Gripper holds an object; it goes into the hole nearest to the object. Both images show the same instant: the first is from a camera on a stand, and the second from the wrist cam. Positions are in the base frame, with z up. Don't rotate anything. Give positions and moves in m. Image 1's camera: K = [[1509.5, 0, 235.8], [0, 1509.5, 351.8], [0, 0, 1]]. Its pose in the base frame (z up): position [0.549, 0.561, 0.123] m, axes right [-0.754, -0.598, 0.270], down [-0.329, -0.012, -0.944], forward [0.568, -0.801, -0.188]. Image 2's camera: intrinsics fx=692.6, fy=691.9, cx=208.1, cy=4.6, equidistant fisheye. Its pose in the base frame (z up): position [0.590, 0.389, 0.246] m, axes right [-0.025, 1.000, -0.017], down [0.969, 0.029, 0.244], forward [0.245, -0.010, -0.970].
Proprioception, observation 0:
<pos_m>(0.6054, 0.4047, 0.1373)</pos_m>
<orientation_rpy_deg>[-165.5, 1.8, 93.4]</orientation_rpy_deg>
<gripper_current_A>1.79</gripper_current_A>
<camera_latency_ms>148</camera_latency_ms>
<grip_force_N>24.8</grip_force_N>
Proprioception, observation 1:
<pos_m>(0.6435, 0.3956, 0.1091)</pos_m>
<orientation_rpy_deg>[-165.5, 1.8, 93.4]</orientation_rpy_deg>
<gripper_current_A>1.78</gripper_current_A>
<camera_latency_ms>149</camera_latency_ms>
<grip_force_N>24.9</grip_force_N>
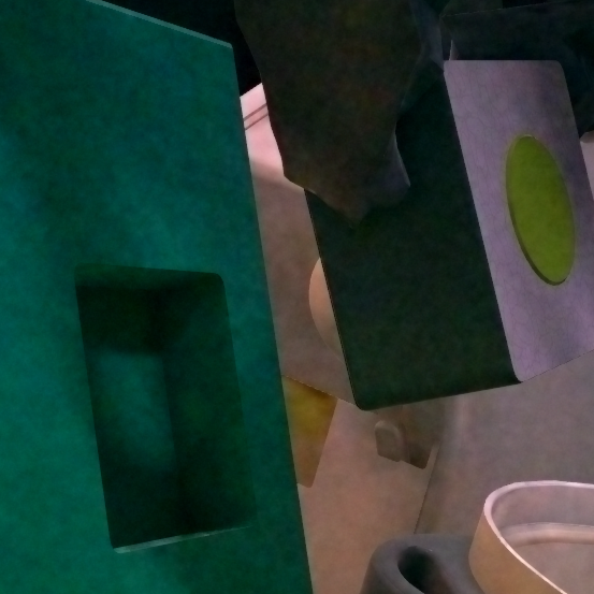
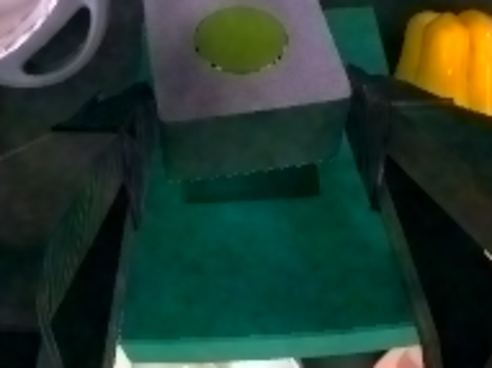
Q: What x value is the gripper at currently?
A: 0.6435 m
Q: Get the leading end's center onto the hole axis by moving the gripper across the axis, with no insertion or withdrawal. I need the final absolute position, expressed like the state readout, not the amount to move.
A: (0.6363, 0.3967, 0.0961)
